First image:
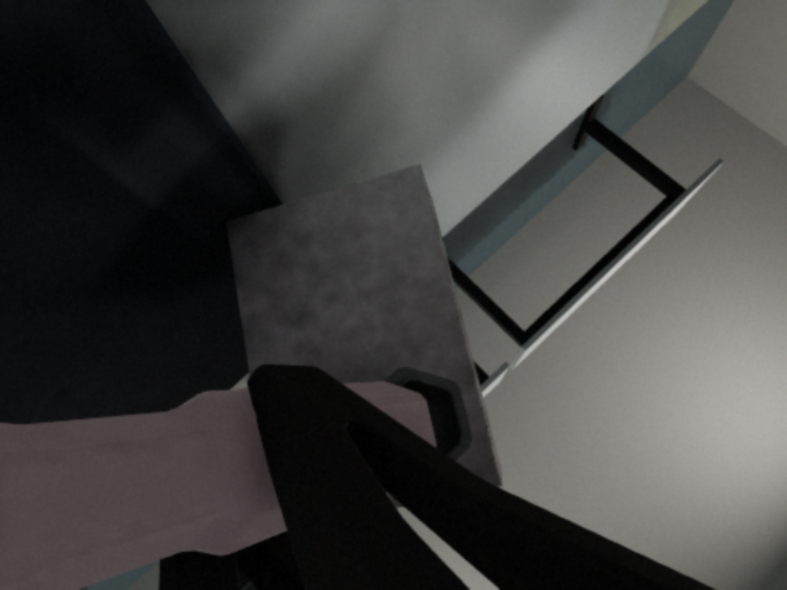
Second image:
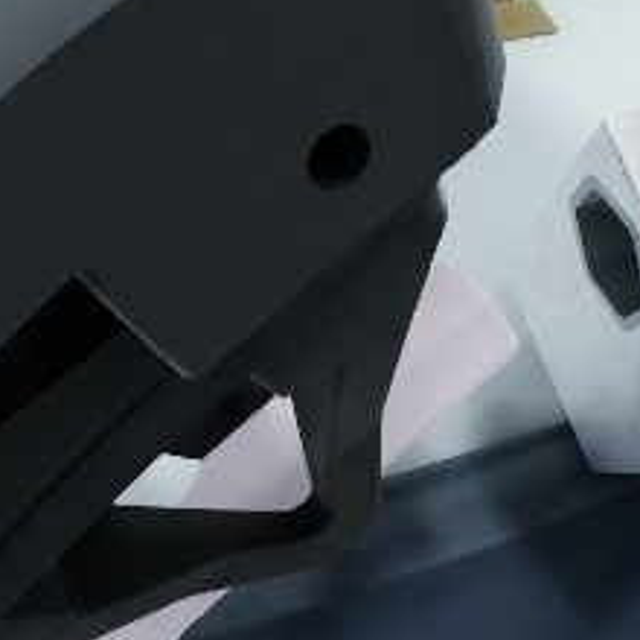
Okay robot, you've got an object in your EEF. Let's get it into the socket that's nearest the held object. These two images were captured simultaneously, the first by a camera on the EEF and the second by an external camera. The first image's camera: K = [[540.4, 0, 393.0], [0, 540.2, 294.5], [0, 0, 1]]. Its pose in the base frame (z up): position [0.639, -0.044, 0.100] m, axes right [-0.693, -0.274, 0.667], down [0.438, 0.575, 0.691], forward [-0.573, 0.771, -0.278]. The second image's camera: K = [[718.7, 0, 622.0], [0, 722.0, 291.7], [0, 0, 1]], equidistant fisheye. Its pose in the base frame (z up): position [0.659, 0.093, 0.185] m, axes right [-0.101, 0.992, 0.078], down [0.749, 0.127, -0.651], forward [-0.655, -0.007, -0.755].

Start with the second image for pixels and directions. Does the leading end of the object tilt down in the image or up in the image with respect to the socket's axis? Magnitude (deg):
18 degrees up

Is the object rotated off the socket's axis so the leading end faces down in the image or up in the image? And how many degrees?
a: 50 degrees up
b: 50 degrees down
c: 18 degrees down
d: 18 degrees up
d

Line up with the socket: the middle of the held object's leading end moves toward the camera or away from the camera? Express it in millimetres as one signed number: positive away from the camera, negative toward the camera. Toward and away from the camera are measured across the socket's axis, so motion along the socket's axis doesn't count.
0.6

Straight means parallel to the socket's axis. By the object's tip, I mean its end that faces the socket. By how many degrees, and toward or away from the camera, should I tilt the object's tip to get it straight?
3 degrees, toward the camera.

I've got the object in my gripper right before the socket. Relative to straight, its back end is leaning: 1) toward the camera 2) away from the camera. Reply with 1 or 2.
1
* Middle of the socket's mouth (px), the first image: (414, 424)
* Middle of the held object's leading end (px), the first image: (394, 430)
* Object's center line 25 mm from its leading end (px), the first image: (330, 444)
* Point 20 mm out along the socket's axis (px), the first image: (401, 426)
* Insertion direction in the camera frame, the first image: [0.19, 0.20, 0.96]
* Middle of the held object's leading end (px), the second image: (481, 306)
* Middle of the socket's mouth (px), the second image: (608, 255)
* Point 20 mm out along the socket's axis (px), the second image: (512, 292)
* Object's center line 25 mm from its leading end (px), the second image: (372, 398)
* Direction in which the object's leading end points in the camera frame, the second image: [0.69, -0.61, 0.39]
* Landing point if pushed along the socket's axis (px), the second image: (610, 257)
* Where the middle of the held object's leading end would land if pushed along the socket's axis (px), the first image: (413, 426)
